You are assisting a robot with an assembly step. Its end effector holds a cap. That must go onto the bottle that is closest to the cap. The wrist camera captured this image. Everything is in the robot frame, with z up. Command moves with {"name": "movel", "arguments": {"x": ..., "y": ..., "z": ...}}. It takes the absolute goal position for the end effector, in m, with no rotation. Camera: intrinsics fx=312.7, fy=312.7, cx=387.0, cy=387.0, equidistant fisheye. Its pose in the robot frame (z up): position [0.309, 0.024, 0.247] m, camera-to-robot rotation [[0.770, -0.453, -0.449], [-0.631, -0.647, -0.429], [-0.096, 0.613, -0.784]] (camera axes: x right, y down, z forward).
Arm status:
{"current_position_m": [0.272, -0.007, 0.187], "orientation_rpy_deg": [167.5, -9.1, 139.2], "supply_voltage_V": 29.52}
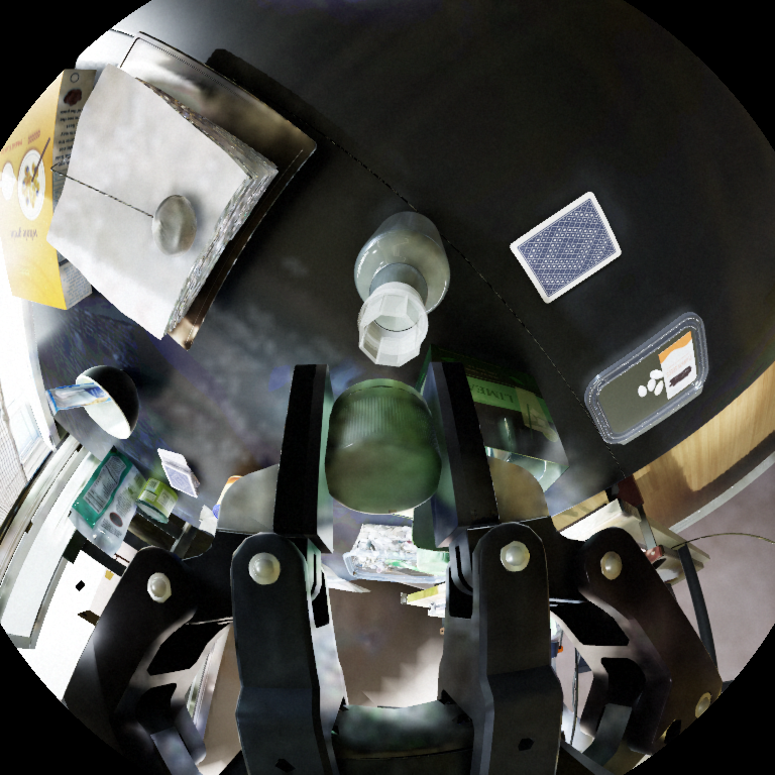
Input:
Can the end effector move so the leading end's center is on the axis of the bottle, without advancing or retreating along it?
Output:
{"name": "movel", "arguments": {"x": 0.276, "y": -0.002, "z": 0.187}}
